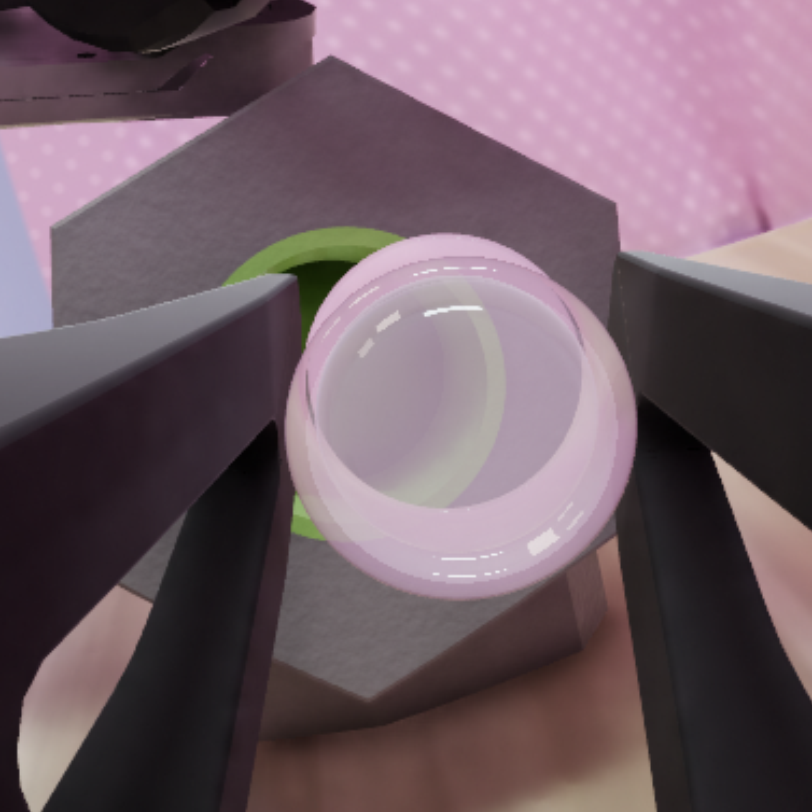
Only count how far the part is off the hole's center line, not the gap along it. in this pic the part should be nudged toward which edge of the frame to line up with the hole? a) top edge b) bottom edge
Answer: b
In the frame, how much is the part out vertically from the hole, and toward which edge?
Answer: 1.5 mm, toward the top edge
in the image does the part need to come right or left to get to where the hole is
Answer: left
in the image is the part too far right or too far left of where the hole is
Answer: too far right
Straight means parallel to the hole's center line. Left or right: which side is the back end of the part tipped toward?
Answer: Left
